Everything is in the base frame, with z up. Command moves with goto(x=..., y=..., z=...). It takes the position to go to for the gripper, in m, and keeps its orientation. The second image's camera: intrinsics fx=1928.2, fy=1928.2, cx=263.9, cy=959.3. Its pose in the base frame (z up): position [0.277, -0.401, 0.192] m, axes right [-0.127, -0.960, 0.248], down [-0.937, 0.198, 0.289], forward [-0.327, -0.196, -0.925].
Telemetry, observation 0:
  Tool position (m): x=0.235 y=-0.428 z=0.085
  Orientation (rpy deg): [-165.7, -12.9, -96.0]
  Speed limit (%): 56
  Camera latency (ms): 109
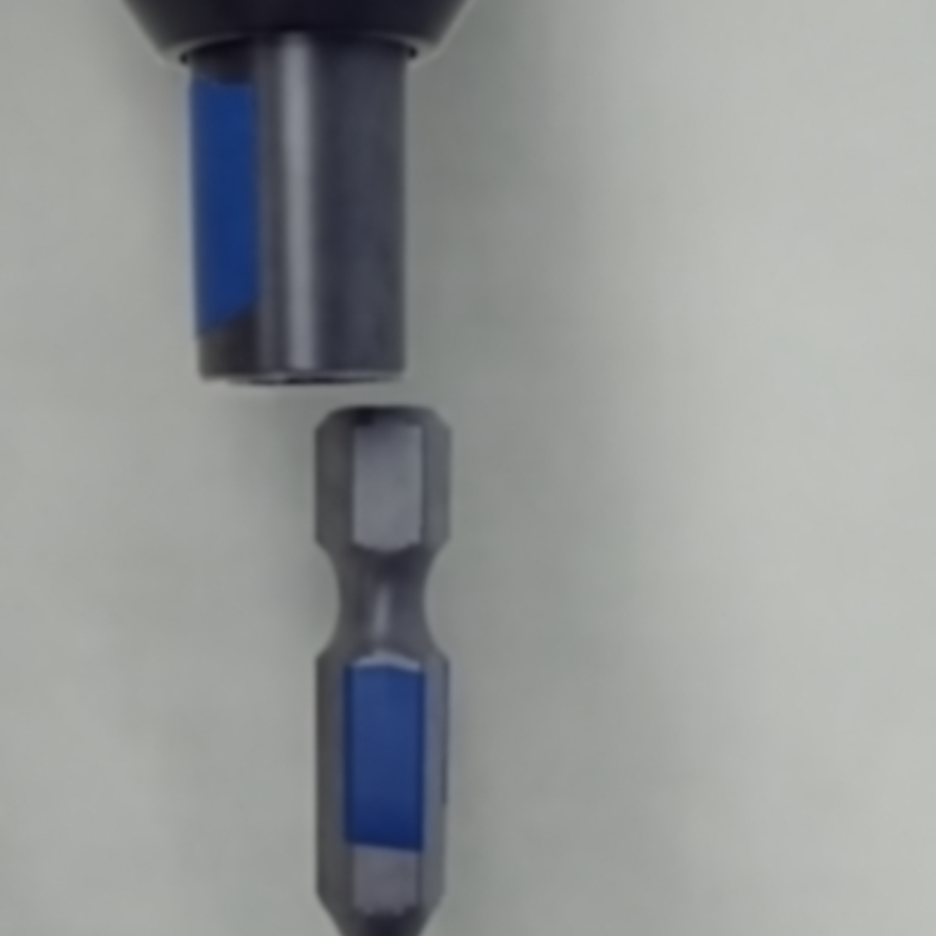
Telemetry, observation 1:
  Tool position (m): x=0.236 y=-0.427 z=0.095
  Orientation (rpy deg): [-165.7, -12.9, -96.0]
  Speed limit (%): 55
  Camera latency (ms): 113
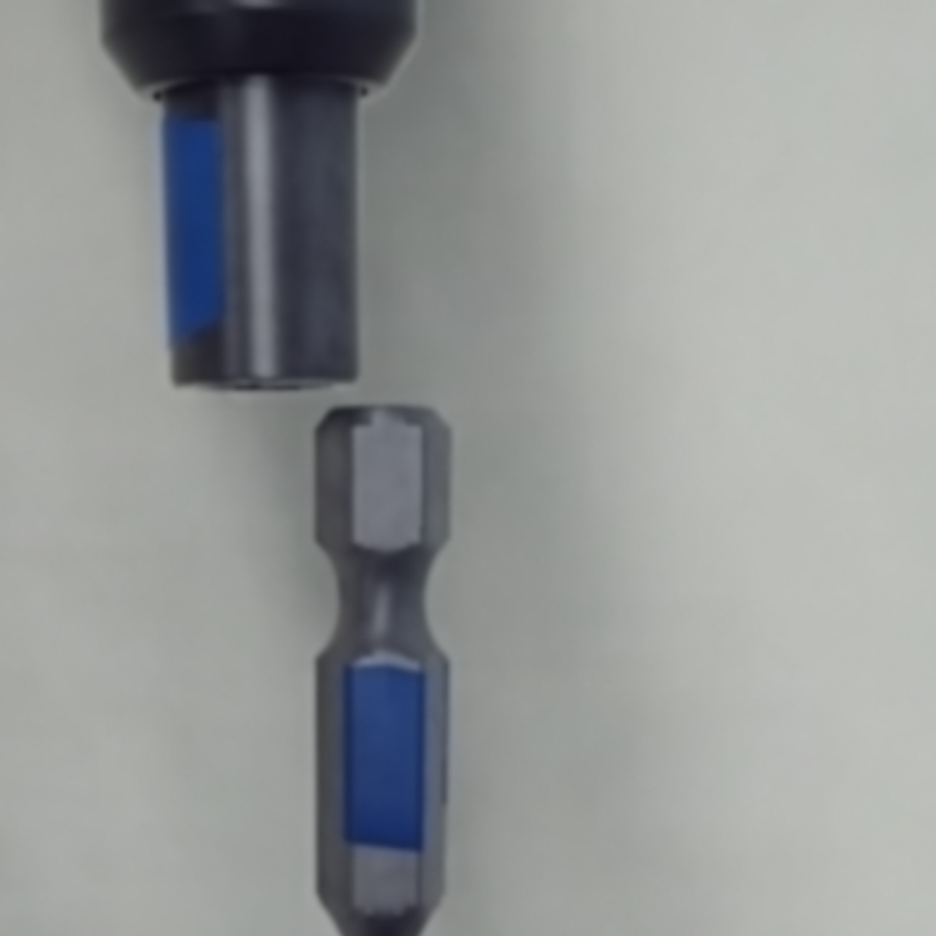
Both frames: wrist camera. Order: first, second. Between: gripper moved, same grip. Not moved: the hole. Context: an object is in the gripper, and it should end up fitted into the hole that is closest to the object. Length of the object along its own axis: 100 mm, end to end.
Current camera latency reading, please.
113 ms

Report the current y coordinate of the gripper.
-0.427 m
